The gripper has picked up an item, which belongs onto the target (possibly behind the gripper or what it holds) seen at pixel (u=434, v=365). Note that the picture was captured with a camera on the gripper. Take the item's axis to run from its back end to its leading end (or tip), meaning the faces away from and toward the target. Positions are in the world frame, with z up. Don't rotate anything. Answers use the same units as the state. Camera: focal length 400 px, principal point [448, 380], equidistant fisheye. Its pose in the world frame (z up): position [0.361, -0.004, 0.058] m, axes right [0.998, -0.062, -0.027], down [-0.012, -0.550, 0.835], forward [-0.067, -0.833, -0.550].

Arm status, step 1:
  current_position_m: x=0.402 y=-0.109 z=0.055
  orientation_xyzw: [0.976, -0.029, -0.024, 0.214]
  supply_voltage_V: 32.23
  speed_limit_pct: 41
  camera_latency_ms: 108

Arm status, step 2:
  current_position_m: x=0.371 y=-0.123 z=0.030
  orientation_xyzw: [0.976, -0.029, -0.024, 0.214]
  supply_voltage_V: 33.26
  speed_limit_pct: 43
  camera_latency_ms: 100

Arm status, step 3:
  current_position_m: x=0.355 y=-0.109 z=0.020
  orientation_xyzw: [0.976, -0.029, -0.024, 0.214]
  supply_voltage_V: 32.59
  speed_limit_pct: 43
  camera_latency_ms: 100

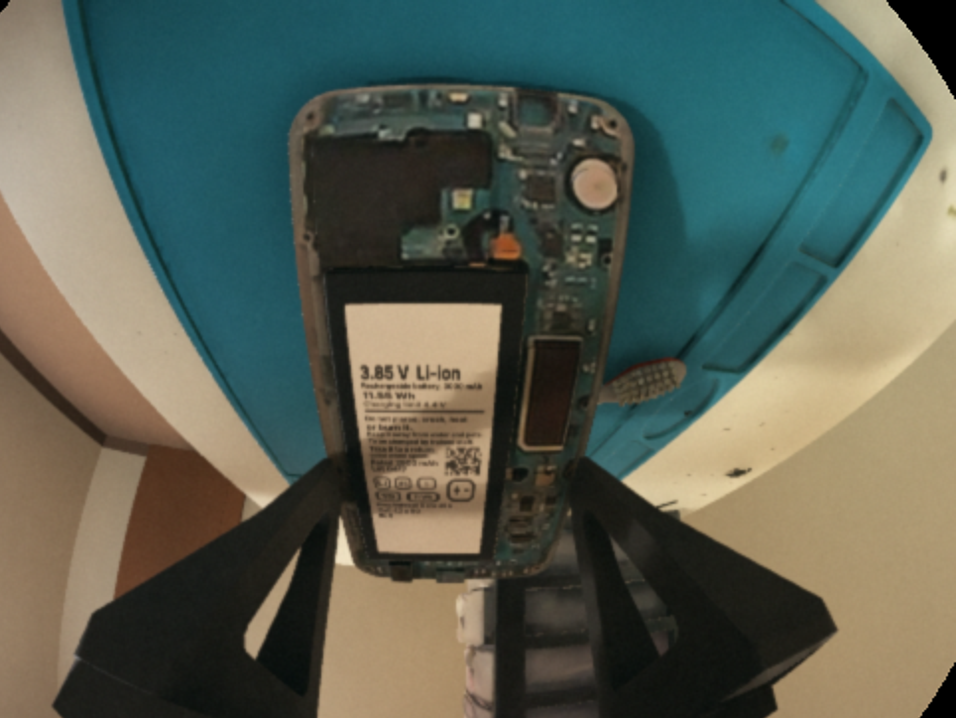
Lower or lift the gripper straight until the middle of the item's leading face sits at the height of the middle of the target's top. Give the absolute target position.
x=0.355 y=-0.109 z=-0.017
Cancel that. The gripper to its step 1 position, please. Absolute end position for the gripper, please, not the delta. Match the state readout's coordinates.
x=0.402 y=-0.109 z=0.055
